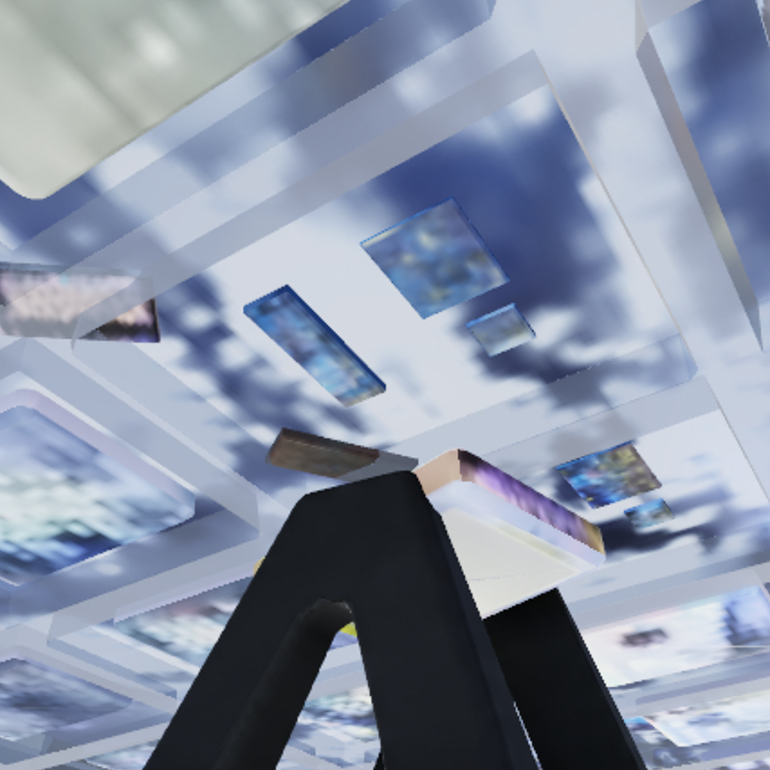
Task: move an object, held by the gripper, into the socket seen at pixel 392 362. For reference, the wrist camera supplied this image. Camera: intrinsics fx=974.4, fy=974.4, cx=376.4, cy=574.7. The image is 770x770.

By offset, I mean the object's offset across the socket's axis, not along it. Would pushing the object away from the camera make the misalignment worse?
Yes

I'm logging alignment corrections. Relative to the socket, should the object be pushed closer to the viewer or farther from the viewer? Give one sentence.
It should be pushed closer to the viewer.

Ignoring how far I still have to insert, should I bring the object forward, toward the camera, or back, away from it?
I should bring it forward.

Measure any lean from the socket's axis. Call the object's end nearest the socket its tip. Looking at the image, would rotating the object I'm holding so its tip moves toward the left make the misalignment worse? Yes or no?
Yes

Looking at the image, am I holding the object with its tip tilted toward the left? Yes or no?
Yes

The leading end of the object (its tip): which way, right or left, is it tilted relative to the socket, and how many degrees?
Left, 2.0°

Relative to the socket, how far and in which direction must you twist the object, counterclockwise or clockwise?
Twist it 12.2° clockwise.

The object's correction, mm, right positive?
-2 mm
